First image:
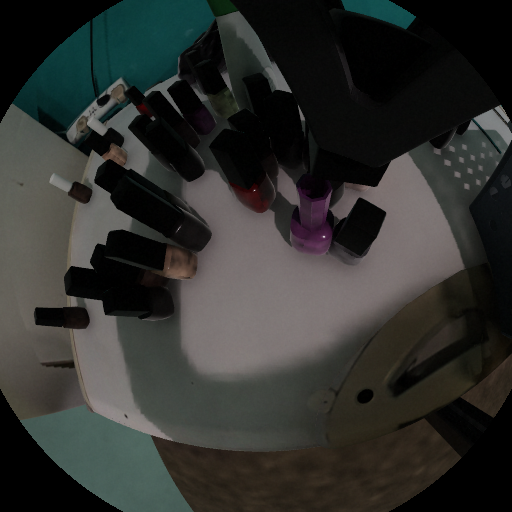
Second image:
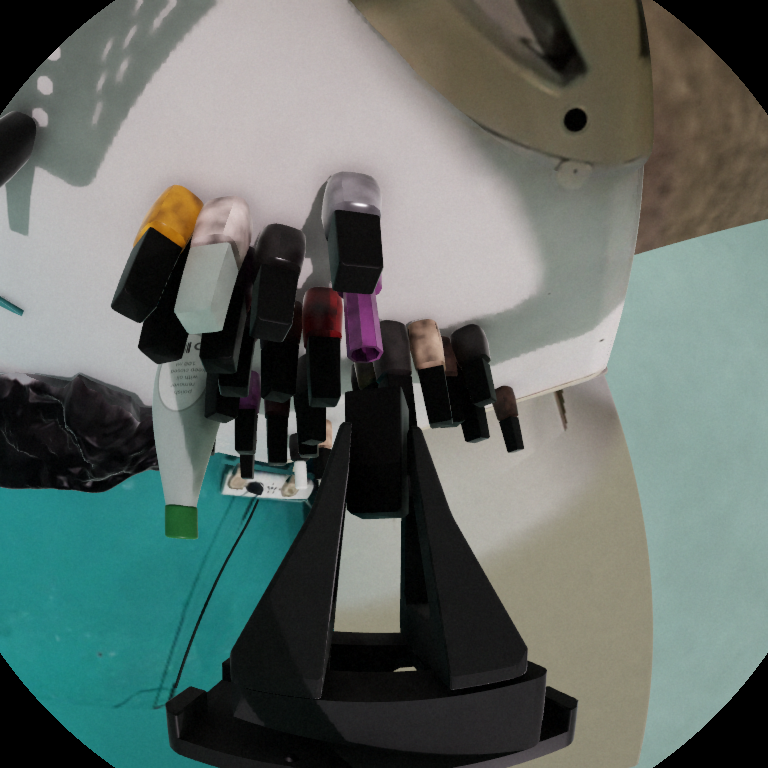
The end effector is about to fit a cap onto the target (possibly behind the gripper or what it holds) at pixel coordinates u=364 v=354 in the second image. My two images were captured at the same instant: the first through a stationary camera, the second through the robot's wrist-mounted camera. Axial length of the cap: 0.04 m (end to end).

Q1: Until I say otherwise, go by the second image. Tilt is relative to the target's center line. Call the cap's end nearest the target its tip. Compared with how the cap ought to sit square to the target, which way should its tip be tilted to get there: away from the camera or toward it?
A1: Toward it
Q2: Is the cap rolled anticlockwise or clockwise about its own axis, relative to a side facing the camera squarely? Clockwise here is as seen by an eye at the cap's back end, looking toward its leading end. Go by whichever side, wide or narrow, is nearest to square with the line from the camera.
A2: Anticlockwise
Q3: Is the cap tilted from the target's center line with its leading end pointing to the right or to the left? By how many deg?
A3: Right, 6 degrees
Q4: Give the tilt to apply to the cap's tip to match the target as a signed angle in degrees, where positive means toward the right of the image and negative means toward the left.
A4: -6°
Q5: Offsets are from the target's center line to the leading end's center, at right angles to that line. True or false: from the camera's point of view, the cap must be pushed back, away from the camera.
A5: True
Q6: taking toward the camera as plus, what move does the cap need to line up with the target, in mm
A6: -8.8 mm
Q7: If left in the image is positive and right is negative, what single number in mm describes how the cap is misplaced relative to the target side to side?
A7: -3.1 mm
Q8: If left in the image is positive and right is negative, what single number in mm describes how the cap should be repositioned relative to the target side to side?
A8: +3.1 mm
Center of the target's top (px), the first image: (314, 186)
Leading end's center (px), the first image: (342, 156)
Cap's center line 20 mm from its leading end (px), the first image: (360, 99)
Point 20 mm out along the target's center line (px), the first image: (314, 154)
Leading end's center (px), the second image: (378, 402)
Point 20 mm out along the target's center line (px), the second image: (369, 399)
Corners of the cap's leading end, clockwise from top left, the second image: (343, 391), (401, 385), (409, 411), (359, 416)
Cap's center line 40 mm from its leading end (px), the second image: (378, 515)
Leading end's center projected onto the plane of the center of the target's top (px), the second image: (371, 342)
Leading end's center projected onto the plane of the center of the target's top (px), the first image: (333, 196)
